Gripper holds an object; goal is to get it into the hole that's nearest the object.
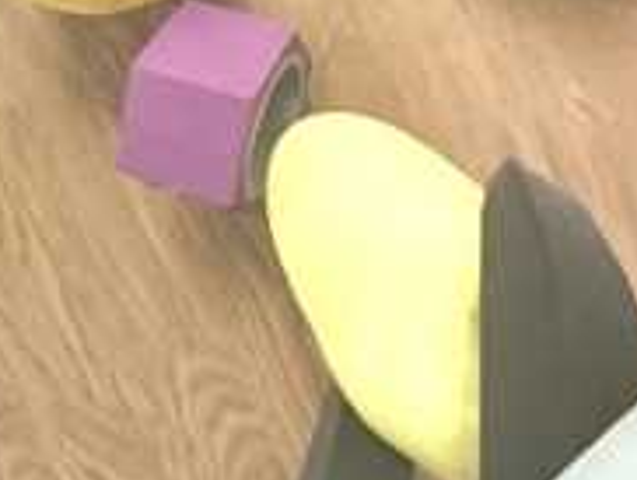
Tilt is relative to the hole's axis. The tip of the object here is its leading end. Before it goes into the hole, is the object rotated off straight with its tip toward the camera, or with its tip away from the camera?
It's rotated with its tip away from the camera.
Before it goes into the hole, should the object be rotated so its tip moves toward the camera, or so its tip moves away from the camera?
It should be rotated so its tip moves toward the camera.
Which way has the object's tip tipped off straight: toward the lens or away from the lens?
Away from the lens, by 13°.
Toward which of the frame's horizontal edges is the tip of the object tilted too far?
Toward the top edge
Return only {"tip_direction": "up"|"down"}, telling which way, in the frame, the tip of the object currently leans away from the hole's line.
{"tip_direction": "up"}
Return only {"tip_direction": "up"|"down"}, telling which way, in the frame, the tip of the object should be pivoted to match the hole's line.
{"tip_direction": "down"}
